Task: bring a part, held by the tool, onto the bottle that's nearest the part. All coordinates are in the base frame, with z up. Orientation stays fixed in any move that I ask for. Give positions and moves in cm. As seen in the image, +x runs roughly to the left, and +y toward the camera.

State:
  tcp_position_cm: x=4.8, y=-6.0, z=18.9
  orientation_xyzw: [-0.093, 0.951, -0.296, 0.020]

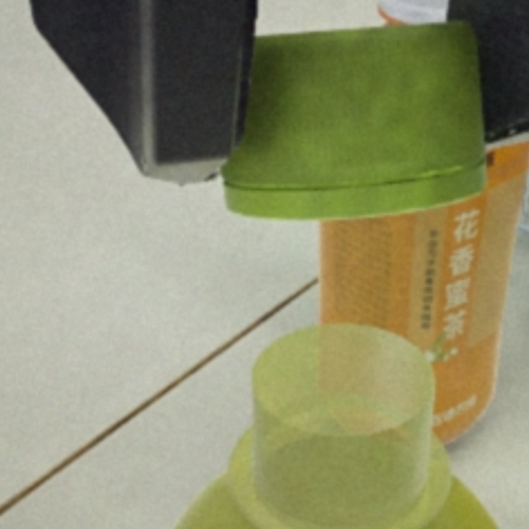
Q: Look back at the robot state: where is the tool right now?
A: x=4.8, y=-6.0, z=18.9
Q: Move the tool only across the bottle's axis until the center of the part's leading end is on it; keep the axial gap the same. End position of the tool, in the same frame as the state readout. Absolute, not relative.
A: x=4.9, y=-6.5, z=18.9
